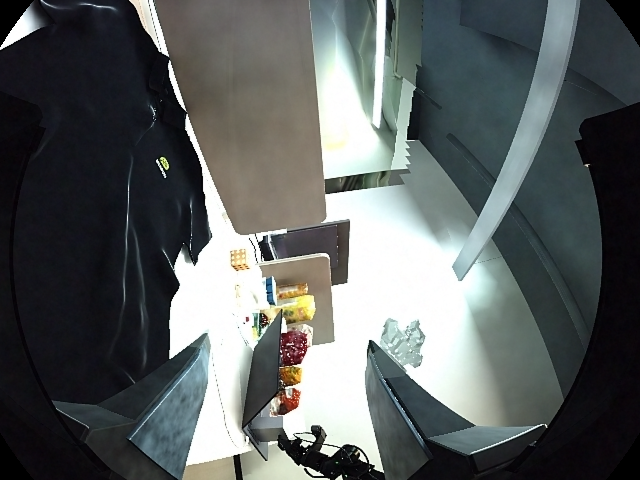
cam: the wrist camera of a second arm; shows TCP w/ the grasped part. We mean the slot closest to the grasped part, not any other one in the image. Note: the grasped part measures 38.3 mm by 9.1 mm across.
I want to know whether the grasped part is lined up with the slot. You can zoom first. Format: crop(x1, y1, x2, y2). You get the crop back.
crop(230, 380, 330, 480)
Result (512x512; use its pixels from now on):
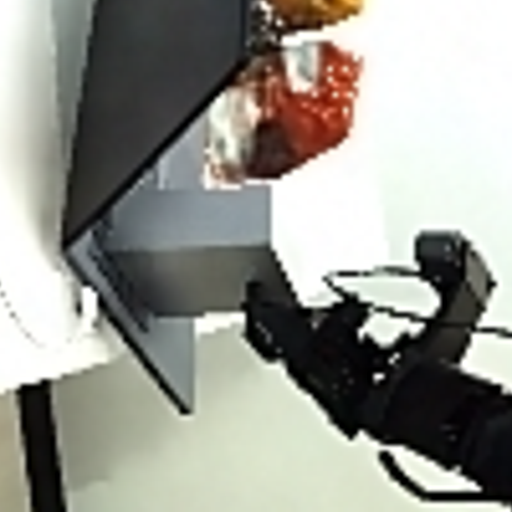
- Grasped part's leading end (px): (265, 293)
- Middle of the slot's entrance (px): (253, 281)
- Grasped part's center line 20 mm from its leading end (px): (263, 321)
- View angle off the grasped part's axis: 63.3 deg
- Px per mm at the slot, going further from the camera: 0.7
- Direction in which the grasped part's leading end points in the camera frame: [-0.03, -0.33, 0.95]
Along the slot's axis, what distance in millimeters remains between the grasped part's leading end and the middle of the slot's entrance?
Unclear from this far: probably 0 to 52 mm. A closer look would help.
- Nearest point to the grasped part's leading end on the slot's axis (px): (253, 285)
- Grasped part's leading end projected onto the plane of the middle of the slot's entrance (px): (265, 289)
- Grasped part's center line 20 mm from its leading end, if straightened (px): (265, 321)
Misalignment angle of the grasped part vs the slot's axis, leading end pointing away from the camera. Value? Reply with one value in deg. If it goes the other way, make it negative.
-0.8
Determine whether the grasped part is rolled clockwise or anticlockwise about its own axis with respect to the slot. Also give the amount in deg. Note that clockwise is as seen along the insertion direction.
Hard to tell from this view: probably between 18.0 deg clockwise and 18.0 deg anticlockwise. A closer look or another angle would help.
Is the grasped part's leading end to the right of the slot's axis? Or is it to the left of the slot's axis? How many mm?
Unclear from this view: probably between 3 mm right and 16 mm right. A closer look or another angle would help.
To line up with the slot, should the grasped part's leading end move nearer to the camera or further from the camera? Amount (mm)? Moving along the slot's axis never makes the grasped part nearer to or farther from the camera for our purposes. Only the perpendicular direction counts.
Unclear from this view: somewhere between 20 mm nearer and 8 mm further. A closer look or another angle would help.
